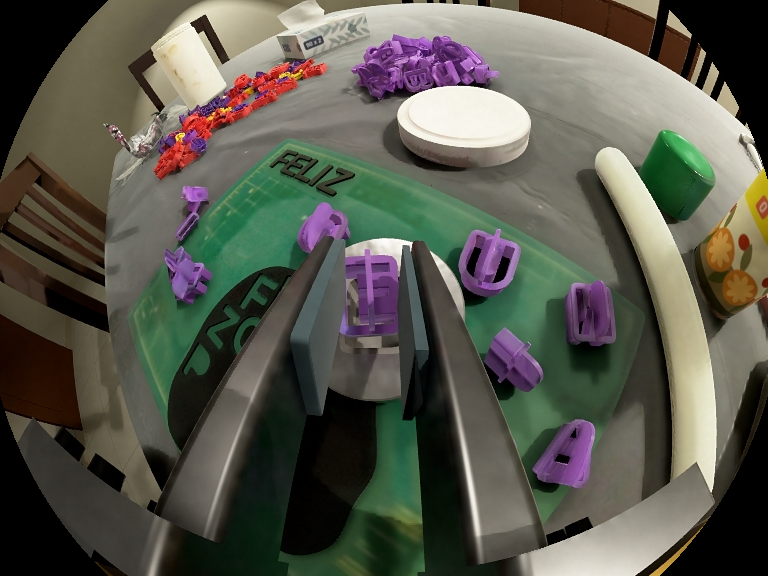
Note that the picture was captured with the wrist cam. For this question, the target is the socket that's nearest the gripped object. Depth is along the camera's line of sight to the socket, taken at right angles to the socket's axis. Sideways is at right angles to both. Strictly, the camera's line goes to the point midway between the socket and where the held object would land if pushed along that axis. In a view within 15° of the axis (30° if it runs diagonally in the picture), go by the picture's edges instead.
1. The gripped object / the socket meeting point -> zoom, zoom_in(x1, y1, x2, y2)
zoom_in(300, 230, 440, 370)
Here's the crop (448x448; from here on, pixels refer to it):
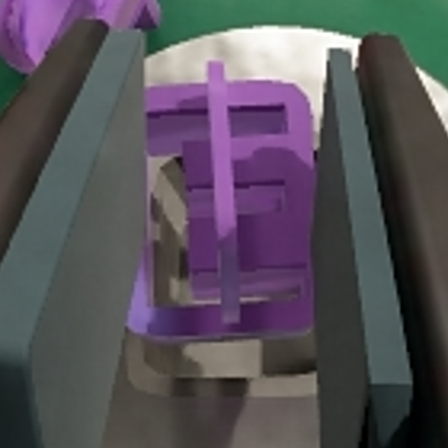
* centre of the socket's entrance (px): [239, 257]
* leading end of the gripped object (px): [222, 238]
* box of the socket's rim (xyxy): [137, 143, 337, 377]
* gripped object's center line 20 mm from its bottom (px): [221, 166]
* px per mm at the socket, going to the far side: 7.5
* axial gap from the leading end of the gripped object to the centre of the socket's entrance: 8.0 mm
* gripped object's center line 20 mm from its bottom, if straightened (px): [172, 157]
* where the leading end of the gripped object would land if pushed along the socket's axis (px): [237, 263]
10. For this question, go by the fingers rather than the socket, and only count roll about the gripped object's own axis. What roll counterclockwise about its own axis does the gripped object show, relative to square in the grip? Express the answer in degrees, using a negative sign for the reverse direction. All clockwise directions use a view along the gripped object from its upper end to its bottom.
7
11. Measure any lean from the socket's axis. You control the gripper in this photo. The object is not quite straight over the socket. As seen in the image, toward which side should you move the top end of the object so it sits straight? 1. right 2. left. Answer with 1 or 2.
2
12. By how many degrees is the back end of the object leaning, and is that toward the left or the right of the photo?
10°, toward the right.
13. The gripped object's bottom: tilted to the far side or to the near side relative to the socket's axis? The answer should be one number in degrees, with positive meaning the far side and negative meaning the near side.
9
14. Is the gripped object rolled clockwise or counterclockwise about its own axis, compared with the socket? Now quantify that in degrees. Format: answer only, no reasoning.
counterclockwise, 6 degrees
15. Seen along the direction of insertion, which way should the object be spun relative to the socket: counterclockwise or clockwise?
It should be spun clockwise.
